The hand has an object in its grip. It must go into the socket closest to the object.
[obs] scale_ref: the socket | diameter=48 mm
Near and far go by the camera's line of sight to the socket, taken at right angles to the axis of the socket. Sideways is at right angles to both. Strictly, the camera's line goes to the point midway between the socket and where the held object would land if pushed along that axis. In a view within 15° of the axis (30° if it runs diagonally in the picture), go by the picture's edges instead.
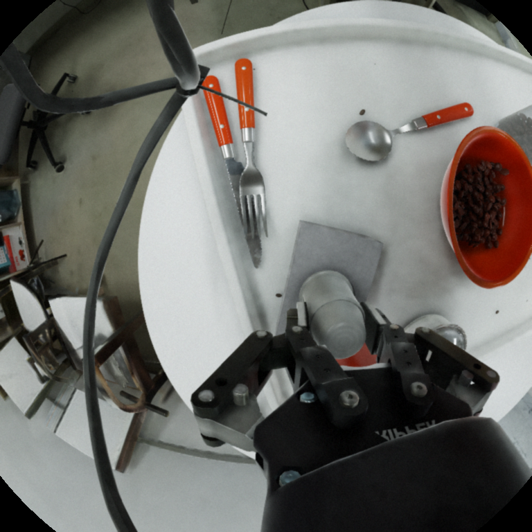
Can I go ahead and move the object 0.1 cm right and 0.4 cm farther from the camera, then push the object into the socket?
Yes. It's already straight, so go ahead.
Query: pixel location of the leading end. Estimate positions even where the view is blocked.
[326, 296]
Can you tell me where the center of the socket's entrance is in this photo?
[328, 298]
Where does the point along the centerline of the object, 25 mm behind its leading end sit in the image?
[331, 308]
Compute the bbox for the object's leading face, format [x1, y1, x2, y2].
[299, 269, 352, 320]
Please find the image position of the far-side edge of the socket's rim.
[335, 321]
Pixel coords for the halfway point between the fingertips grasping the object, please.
[332, 314]
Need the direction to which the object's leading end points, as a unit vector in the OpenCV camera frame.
[0.09, -0.25, 0.96]
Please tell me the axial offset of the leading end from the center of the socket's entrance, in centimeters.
0.3
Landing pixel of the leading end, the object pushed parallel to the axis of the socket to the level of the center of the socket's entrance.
[325, 294]
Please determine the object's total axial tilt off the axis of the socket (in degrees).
2
